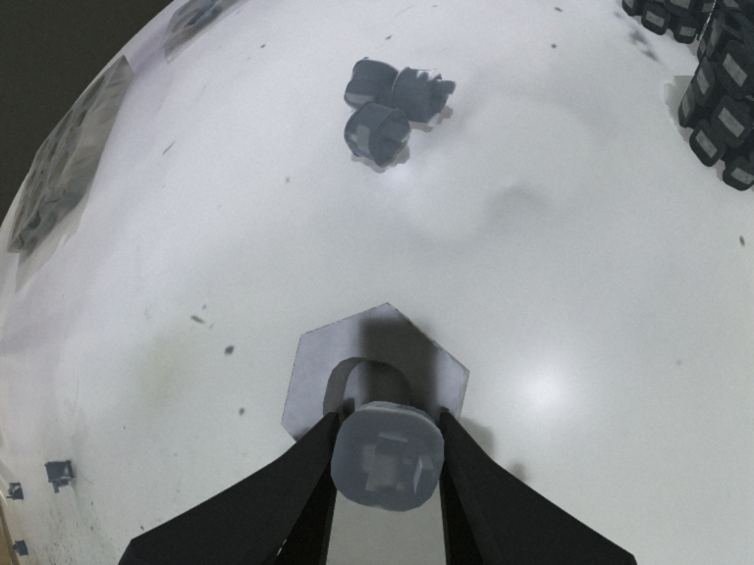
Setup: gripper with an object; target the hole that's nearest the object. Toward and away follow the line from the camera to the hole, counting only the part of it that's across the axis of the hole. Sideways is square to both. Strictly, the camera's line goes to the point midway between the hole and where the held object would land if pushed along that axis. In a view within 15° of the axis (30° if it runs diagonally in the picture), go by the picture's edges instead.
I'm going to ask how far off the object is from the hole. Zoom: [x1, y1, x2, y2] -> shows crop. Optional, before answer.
[250, 305, 510, 565]
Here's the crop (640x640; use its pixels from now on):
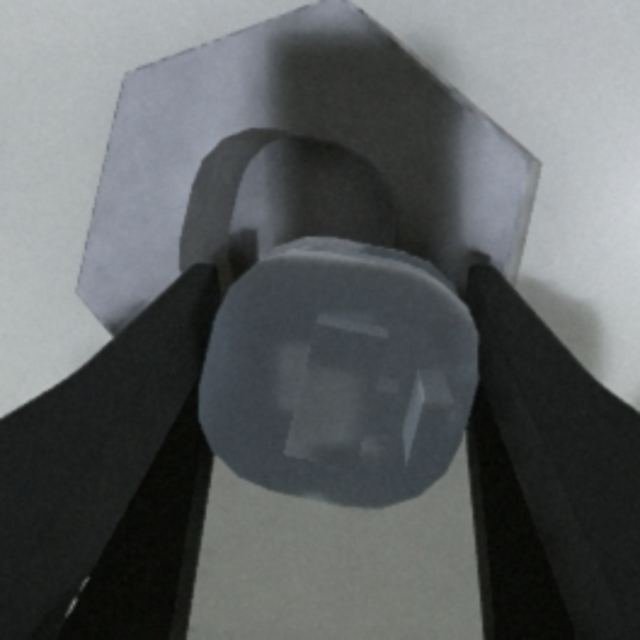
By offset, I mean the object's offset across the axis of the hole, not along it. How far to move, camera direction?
5 mm away from the camera.
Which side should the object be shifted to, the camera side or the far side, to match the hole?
The far side, 5 mm.
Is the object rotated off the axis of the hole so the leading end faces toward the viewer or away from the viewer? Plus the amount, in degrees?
Away, 12°
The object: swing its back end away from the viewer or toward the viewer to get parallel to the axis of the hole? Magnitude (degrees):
Away, 12°
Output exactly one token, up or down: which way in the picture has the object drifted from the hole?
down
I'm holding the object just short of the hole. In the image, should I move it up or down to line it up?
up
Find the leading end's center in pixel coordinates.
[344, 349]
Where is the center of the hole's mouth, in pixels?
[282, 239]
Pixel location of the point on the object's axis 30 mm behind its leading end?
[333, 410]
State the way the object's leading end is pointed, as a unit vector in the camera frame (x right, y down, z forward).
[0.07, 0.25, 0.96]
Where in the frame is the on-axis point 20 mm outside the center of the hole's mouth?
[230, 249]
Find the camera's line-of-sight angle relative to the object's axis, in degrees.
13°
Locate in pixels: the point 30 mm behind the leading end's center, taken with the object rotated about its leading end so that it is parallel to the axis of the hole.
[267, 401]
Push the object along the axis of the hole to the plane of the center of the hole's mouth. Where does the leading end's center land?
[360, 339]
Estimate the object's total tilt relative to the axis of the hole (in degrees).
13°
